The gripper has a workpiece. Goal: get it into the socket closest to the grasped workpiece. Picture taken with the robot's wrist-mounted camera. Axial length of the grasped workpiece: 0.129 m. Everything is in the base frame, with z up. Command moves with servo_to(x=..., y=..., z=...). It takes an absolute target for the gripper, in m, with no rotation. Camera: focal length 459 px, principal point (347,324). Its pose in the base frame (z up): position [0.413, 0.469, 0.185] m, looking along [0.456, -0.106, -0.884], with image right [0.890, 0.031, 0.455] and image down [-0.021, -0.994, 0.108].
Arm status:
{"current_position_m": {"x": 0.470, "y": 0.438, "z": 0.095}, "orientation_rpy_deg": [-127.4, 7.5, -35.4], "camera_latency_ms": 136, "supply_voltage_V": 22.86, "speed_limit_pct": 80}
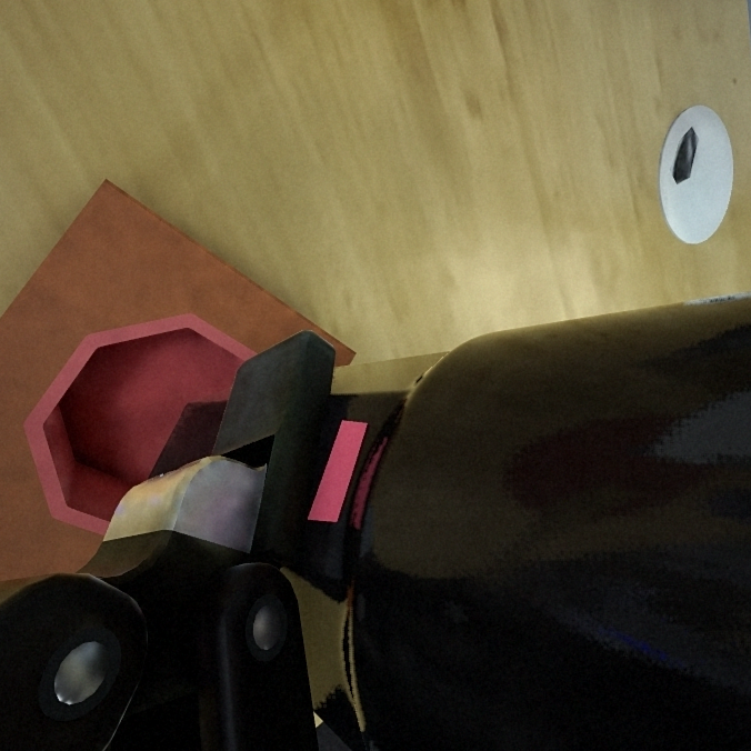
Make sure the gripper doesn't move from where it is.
servo_to(x=0.470, y=0.438, z=0.095)
